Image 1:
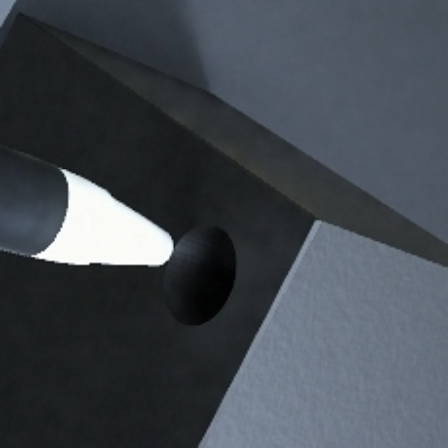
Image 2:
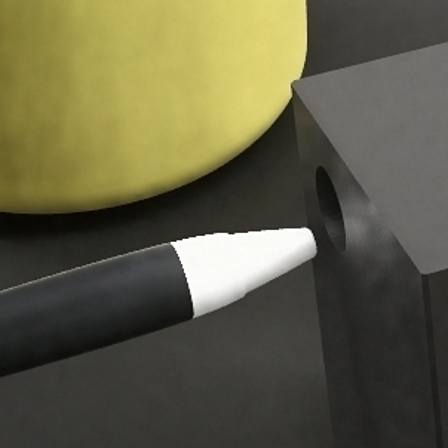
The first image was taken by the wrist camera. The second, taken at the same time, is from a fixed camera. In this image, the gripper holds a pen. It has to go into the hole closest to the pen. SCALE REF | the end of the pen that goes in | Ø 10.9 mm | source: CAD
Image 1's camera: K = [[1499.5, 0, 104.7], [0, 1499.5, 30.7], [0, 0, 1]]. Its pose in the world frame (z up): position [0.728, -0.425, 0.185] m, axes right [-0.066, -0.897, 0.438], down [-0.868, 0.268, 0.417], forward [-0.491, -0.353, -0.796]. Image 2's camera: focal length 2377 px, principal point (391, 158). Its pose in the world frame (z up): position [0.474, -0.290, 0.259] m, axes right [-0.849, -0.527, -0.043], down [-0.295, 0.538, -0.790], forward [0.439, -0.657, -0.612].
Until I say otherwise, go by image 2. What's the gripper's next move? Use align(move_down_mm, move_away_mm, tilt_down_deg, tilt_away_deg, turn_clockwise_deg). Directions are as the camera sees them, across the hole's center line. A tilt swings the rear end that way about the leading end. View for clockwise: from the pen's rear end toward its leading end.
align(-3.4, -2.8, -2, 0, 0)
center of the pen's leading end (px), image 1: (163, 249)
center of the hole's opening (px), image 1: (199, 274)
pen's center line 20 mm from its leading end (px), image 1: (28, 206)
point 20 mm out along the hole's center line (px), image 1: (68, 232)
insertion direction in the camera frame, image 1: [0.75, 0.32, 0.58]
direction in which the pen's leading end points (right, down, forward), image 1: [0.77, 0.32, 0.56]
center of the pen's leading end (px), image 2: (312, 241)
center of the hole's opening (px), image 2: (330, 209)
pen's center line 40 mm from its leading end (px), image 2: (20, 328)
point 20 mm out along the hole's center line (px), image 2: (185, 248)
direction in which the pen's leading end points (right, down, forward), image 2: [0.93, -0.27, 0.25]
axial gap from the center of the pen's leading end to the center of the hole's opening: 2.9 mm
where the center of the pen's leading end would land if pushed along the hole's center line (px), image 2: (332, 236)
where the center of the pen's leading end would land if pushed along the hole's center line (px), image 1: (180, 255)
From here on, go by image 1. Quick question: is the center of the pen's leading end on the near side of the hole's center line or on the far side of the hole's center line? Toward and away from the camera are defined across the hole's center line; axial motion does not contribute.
far side
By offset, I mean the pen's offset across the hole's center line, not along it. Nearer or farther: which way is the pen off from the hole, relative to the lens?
Farther
